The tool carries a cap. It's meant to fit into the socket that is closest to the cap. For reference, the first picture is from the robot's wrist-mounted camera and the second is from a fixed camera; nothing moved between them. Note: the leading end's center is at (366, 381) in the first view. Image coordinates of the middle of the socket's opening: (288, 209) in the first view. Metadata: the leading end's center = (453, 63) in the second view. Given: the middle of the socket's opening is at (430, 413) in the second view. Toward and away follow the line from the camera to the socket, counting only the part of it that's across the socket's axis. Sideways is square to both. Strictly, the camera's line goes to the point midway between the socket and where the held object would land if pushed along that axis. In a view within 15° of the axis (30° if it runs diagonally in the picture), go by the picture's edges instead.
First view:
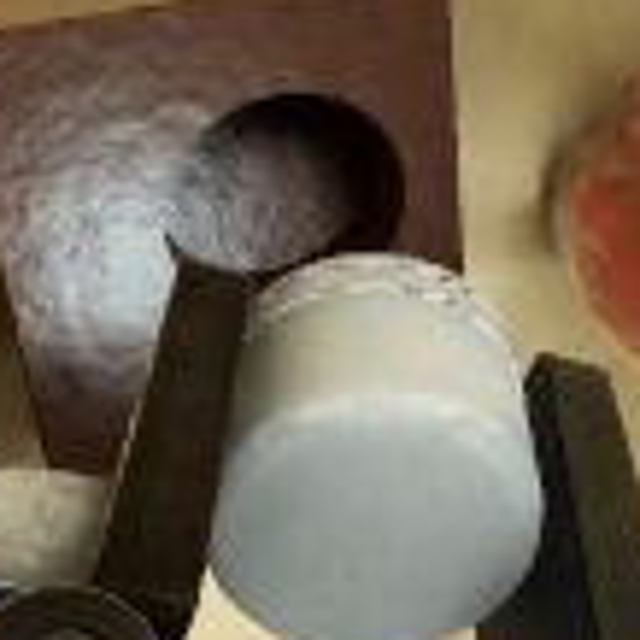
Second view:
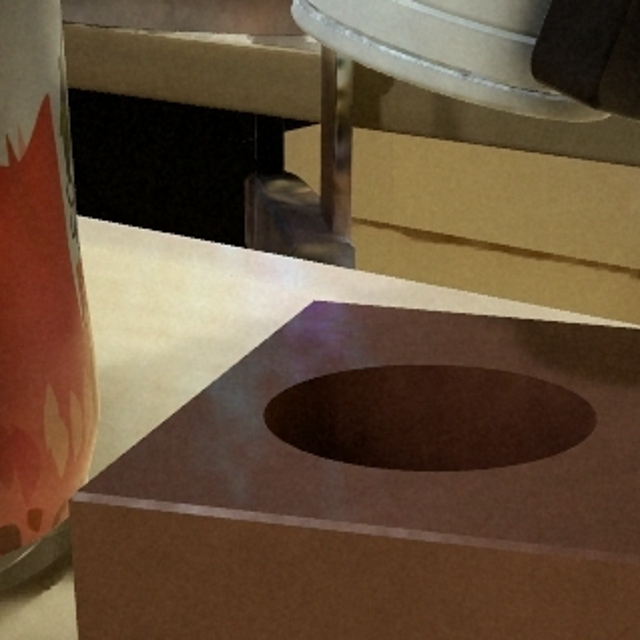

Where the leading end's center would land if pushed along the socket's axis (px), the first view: (291, 249)
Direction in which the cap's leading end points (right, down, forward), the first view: [-0.05, -0.39, 0.92]
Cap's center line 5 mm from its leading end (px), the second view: (468, 11)
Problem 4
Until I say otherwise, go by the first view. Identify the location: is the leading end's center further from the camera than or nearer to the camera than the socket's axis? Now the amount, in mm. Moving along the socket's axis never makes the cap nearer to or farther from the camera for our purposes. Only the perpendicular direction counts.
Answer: Further, 5 mm
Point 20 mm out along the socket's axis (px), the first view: (330, 277)
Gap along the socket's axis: 33 mm
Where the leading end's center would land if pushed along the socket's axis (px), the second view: (448, 395)
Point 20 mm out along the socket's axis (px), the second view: (433, 212)
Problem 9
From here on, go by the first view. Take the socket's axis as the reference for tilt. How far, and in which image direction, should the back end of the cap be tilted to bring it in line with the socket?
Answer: 15° to the right
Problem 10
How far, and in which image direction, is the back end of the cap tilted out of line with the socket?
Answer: 15° to the left
